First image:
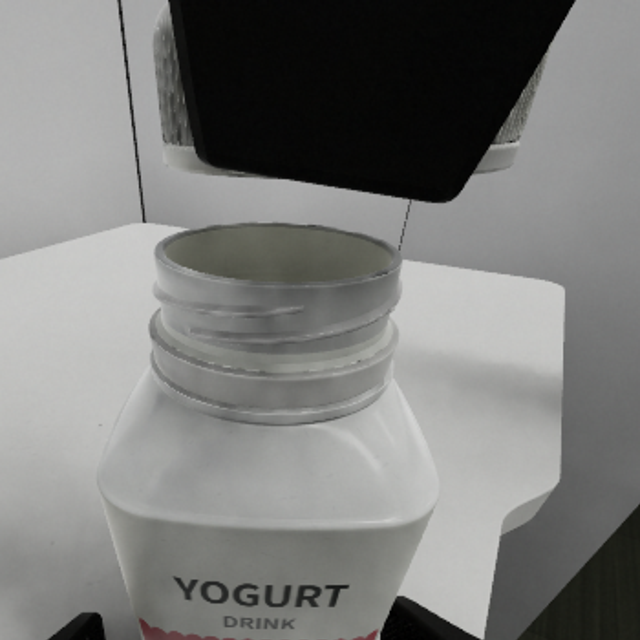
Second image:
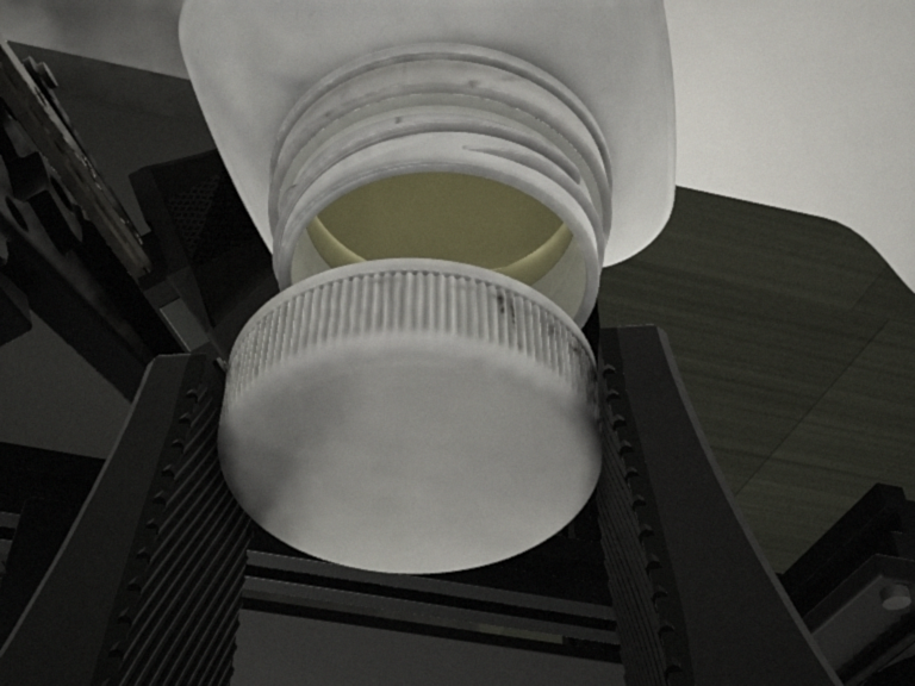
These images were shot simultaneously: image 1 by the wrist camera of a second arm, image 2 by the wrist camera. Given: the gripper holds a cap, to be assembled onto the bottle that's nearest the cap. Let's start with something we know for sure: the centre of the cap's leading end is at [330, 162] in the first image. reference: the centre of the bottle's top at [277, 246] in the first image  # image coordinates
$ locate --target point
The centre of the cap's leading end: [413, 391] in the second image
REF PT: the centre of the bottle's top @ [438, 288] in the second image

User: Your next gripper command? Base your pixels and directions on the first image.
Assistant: Shift the cap 5.9 mm left and 3.5 mm farther from the camera. Then guide it straight on.
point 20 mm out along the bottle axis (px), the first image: [290, 29]
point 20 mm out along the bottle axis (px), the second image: [435, 434]
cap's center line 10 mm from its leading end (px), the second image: [411, 466]
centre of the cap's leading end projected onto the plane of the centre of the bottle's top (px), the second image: [416, 326]
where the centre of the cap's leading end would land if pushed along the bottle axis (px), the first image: [319, 255]
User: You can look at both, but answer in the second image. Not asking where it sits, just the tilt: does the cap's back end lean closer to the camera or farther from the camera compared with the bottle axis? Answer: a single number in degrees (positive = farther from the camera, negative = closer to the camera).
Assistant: -2
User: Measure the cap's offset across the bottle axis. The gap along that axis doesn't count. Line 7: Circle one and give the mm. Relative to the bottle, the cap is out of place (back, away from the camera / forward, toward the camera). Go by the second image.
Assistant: Back, away from the camera, 6.4 mm
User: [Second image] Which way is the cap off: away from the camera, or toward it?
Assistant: away
